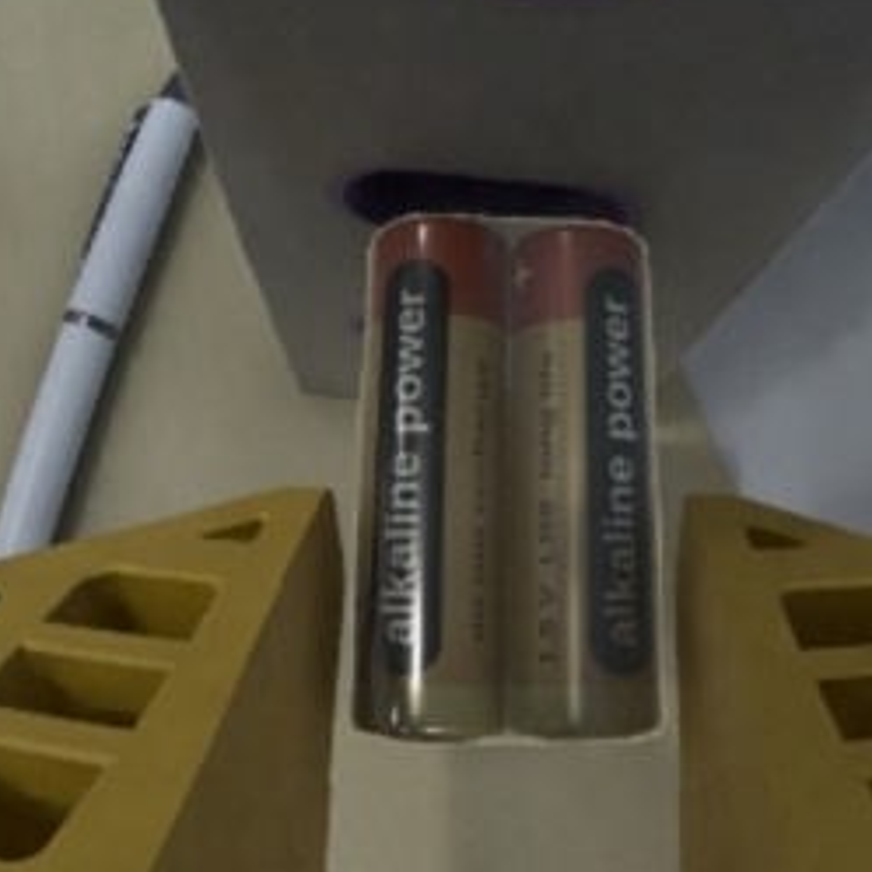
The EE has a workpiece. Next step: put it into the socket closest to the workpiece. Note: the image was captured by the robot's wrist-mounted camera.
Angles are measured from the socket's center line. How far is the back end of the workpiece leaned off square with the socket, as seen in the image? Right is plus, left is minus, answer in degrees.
3°
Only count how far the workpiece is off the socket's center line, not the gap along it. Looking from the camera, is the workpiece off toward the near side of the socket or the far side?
Near side
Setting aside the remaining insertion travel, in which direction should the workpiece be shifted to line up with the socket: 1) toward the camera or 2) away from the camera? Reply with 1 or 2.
2
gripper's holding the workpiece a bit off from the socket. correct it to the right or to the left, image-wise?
to the left
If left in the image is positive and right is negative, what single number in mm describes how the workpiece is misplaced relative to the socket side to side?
-3 mm
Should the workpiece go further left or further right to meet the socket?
left
